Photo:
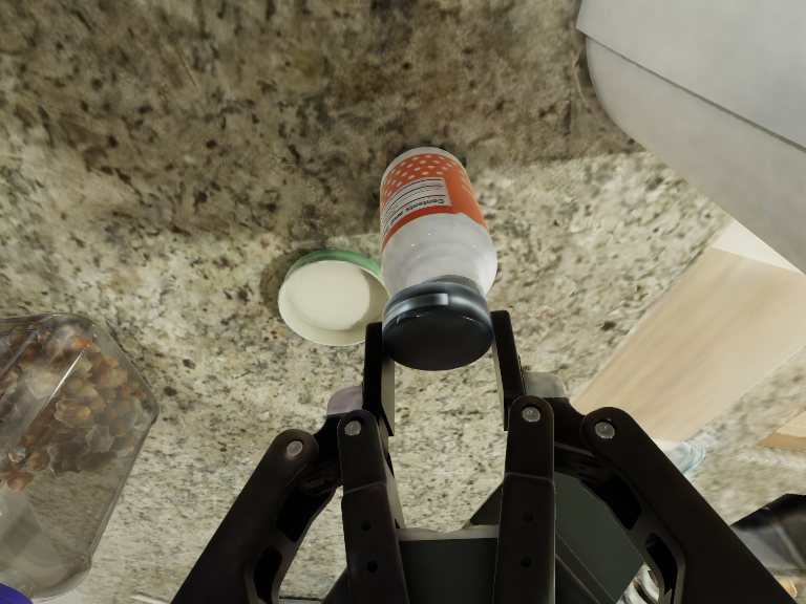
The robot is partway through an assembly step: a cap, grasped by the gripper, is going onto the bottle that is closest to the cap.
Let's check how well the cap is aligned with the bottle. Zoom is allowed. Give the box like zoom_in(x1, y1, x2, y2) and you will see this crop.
zoom_in(330, 240, 510, 420)
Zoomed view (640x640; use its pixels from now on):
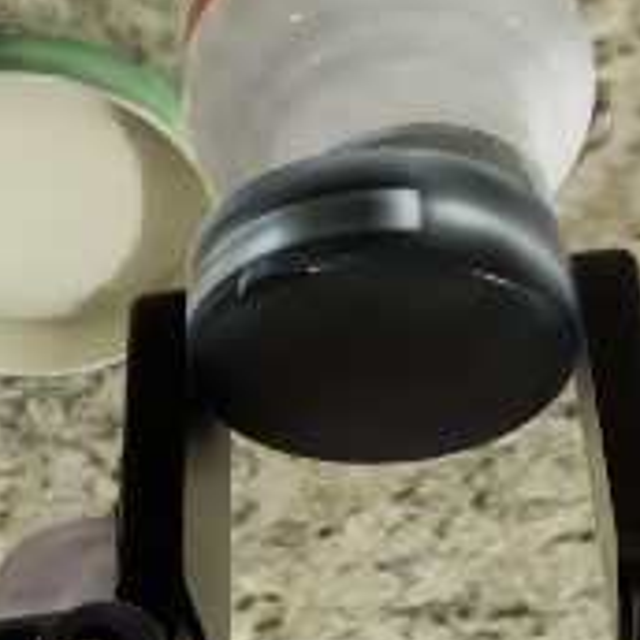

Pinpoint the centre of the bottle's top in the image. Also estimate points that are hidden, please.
(412, 236)

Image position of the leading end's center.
(375, 264)

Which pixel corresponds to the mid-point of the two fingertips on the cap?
(384, 324)

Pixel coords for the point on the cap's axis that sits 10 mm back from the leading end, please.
(380, 343)

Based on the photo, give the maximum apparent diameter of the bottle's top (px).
287 px

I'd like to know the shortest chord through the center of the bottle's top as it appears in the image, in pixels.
212 px

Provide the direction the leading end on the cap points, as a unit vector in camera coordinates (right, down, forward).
[0.00, -0.80, 0.60]

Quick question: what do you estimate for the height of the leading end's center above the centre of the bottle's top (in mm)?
6 mm

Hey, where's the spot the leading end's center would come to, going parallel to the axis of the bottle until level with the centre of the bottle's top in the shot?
(369, 228)

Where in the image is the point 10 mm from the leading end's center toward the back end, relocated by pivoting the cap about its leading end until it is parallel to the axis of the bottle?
(385, 329)

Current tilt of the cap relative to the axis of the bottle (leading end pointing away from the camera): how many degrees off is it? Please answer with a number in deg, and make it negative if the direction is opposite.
-12

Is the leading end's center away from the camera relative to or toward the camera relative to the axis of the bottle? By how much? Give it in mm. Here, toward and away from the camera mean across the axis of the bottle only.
Toward, 2 mm

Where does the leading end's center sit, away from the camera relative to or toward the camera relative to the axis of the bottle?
Toward

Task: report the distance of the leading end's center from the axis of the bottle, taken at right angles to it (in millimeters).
5 mm
